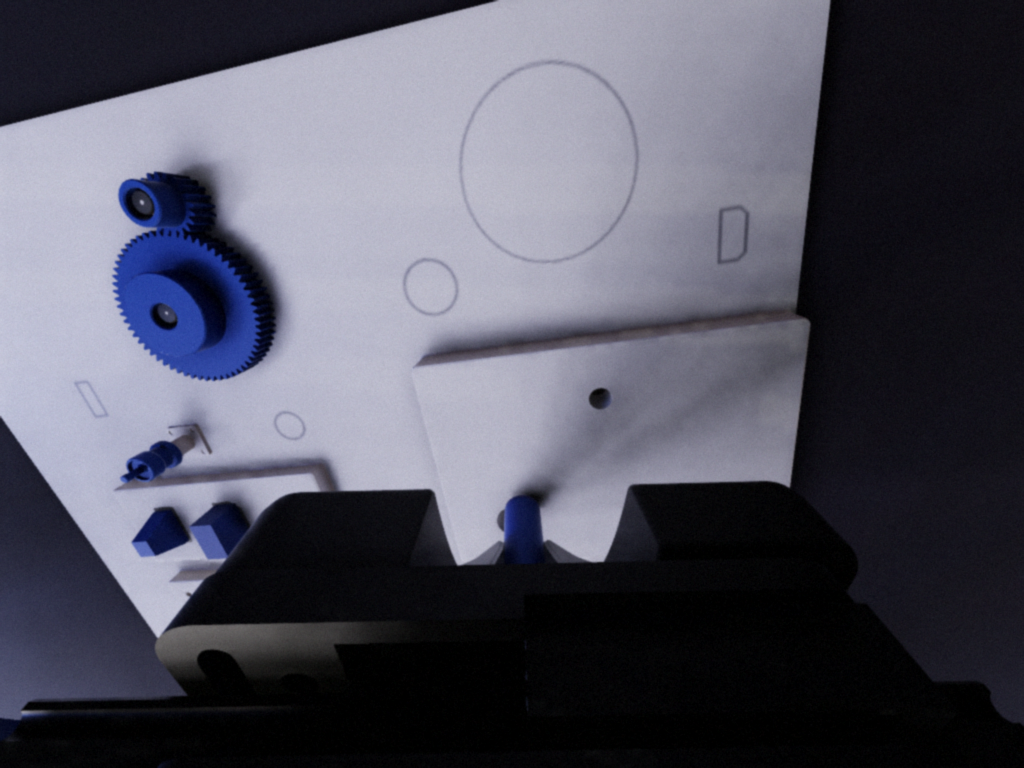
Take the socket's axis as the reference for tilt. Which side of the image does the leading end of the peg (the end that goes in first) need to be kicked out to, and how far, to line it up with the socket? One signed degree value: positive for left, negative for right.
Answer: -4.9°
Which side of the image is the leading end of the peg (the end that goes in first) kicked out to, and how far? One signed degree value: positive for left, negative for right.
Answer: 4.9°
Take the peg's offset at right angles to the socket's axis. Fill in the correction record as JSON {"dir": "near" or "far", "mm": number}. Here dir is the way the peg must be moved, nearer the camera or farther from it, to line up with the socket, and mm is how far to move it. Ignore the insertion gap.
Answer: {"dir": "far", "mm": 11.1}
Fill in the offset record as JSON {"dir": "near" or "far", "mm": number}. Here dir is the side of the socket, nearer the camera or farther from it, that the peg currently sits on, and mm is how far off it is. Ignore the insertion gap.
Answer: {"dir": "near", "mm": 11.1}
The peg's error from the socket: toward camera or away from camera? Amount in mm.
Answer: Toward camera, 11.1 mm.
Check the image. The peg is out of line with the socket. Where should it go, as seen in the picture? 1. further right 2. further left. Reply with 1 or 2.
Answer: 2
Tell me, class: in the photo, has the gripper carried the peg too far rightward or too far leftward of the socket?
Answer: It has carried it too far rightward.
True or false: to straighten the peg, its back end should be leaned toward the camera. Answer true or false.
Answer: false
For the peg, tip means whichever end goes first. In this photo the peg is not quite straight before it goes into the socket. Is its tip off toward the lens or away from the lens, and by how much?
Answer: Away from the lens, 3.3°
